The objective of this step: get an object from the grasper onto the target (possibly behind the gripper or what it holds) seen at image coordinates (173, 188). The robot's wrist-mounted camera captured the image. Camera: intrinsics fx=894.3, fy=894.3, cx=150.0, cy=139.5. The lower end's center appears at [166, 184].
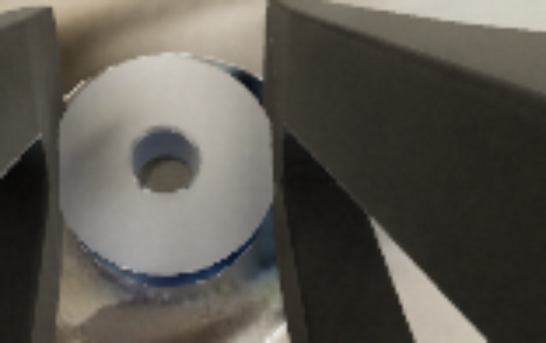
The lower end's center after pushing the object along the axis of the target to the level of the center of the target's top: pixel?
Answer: [166, 186]
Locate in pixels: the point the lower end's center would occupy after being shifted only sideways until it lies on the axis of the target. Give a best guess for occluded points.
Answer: [172, 185]
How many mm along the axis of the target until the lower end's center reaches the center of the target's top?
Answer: Can't tell exactly when looking along the axis: probably 0 to 10 mm. A side view would settle it.
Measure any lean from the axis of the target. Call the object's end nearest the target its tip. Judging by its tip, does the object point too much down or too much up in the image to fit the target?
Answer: down
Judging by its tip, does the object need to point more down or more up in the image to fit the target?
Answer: up
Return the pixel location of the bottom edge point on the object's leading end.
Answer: [166, 288]
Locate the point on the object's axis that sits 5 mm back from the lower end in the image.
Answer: [165, 171]
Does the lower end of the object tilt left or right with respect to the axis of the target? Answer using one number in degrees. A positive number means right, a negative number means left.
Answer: 0
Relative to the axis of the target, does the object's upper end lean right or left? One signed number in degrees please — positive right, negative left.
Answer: 0
